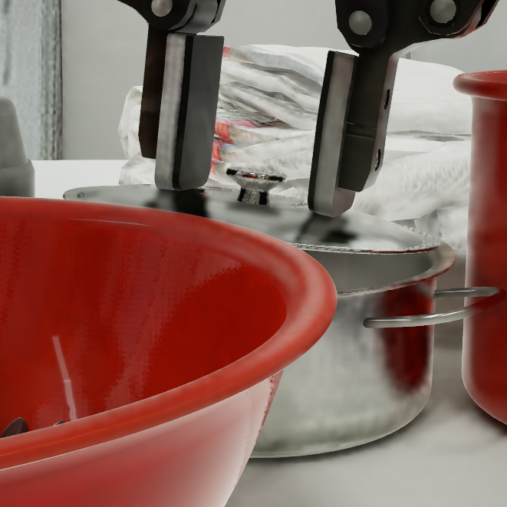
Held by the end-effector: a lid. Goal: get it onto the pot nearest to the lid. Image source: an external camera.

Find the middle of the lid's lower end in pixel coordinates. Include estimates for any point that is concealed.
(251, 218)
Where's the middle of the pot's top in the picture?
(253, 248)
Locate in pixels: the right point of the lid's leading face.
(436, 242)
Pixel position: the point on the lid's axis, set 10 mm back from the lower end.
(256, 178)
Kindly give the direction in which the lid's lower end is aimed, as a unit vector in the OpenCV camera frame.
[-0.13, 0.99, 0.11]
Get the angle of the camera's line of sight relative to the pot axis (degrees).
78°
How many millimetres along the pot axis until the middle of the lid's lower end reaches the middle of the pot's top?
7.2 mm
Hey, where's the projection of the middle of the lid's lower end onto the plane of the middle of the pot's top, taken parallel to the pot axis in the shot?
(251, 246)
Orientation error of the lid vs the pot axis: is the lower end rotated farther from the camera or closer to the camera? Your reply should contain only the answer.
Closer
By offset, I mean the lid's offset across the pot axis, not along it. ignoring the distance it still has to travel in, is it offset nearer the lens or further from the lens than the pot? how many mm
further from the lens, 2.4 mm
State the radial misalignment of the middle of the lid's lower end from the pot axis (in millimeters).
2.5 mm
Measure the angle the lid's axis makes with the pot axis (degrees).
8°
